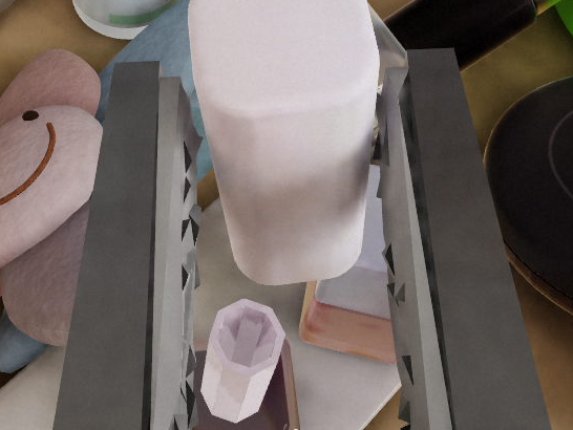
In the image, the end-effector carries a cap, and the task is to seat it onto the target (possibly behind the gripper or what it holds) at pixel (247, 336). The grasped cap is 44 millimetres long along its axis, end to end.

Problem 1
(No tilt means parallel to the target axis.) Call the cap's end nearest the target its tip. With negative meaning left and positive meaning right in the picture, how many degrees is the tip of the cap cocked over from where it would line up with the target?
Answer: 8°

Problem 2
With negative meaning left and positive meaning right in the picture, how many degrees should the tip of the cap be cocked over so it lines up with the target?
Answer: -8°

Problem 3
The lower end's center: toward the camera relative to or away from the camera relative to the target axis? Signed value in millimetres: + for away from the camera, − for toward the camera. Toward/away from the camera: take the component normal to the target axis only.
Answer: -4

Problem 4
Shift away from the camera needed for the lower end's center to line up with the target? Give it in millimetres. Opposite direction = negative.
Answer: 4

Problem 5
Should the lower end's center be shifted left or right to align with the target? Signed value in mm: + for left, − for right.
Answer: 2

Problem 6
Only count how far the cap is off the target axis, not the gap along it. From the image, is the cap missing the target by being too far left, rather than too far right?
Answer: No

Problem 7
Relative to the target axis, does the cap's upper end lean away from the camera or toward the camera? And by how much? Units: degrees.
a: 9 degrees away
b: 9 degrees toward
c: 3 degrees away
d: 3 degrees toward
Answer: d

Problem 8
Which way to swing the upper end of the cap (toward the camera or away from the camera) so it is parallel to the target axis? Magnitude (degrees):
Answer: Away, 3 degrees

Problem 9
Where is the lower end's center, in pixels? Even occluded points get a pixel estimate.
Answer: (293, 221)

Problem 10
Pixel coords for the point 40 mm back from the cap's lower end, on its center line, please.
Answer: (281, 48)

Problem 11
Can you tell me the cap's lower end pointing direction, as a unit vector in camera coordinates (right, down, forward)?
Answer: [0.09, 0.56, 0.82]

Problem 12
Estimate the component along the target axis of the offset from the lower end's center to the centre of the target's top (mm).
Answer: 65 mm

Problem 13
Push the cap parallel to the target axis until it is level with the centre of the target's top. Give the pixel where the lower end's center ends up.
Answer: (251, 360)
